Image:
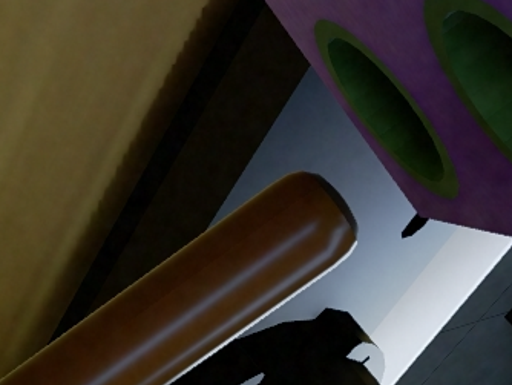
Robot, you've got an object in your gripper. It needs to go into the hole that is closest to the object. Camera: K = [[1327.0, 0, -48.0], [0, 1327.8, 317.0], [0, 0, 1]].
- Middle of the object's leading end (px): [340, 198]
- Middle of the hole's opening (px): [384, 110]
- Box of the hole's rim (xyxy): [327, 37, 444, 182]
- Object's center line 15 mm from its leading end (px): [163, 325]
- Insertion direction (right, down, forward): [0.79, -0.60, -0.10]
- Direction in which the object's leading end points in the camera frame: [0.80, -0.59, -0.11]
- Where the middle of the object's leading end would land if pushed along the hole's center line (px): [395, 158]
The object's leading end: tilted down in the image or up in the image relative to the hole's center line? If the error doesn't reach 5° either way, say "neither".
neither
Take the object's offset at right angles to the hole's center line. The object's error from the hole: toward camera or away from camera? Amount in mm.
Away from camera, 5.7 mm.
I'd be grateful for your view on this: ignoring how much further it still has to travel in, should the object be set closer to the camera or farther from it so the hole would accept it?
closer
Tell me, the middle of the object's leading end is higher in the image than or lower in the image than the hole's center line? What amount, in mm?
Lower, 3.0 mm
